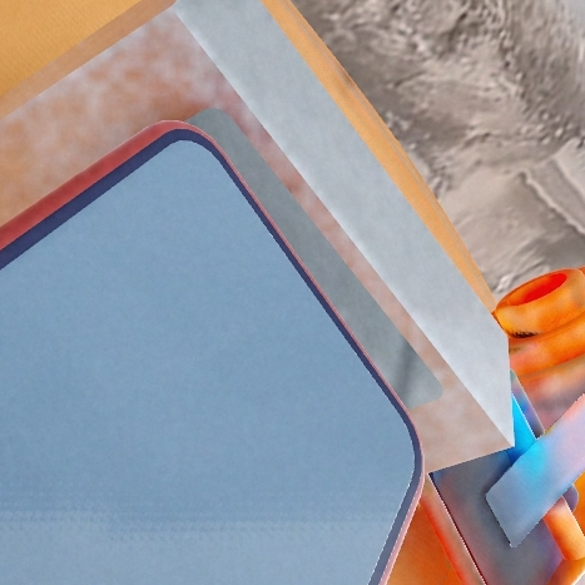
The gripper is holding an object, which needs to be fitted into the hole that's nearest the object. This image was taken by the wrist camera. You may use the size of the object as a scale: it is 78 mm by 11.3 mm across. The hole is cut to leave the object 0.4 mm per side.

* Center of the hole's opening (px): (316, 270)
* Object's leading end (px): (298, 286)
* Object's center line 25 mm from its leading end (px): (231, 374)
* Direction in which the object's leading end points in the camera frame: [0.42, -0.36, 0.83]
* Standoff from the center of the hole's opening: 11.0 mm
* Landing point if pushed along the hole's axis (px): (308, 249)
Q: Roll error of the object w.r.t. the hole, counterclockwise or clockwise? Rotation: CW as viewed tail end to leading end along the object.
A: Counterclockwise
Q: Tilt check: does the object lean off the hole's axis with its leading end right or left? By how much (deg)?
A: Right, 15 degrees
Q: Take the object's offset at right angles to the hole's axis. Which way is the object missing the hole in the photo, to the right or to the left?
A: It's missing it to the left.
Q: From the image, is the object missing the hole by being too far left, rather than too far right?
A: Yes
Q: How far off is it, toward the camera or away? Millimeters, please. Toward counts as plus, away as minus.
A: +4.6 mm
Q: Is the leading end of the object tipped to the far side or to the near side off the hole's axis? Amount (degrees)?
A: Far side, 2 degrees
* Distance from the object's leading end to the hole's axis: 5.3 mm
